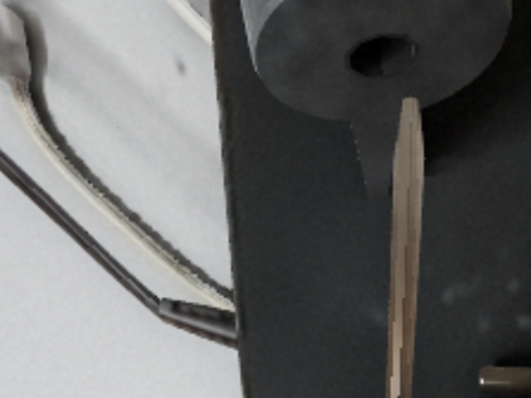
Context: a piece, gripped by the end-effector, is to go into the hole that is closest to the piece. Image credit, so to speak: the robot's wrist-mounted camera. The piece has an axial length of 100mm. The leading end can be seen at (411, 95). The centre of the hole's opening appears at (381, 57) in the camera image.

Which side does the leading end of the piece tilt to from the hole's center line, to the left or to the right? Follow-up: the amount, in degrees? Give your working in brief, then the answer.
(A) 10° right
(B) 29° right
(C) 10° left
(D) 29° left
Leading end at (411, 95)
30 mm back along its center line: (400, 361)
If it were straight, that would be at (435, 360)
The difference has a component of 34.8 px to the left
At about 6.53 px/mm, that's 34.8 / 6.53 = 5.3 mm
Its back end leans asin(5.3 / 30) = 10° that way, so its leading end points to the right
Final answer: A
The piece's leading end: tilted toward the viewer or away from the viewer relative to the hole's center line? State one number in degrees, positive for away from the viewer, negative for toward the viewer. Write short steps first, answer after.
If it were straight, the piece would be seen about 69° from end-on
It's seen about 70° from end-on
Its back end leans 70 - 69 = 1° away from the viewer, so its leading end points toward the viewer
Final answer: -1
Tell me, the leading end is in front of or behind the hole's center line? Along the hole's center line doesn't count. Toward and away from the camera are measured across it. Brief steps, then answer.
Leading end at (411, 95), hole at (381, 57)
Gap along the axis ≈ 3.2 mm
Pushed straight in, it lands at (408, 60)
Its miss has a component of 8.6 px away from the viewer
Scale that way ≈ 4.99 px/mm
Offset = 8.6 / 4.99 = 1.7 mm
Final answer: behind
